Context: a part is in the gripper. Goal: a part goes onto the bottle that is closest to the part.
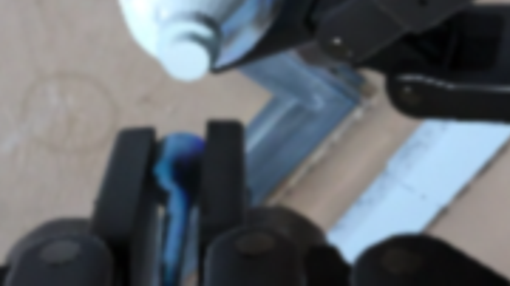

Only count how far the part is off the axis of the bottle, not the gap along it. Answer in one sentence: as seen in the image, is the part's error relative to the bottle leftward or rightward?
Its error is rightward.
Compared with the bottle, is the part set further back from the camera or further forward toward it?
Further back
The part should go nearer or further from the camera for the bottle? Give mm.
Nearer, 9.0 mm.
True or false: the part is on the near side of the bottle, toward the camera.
False
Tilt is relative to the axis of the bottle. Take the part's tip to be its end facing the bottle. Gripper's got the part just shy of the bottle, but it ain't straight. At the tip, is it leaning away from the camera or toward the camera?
Away
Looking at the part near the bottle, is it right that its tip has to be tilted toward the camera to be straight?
Yes
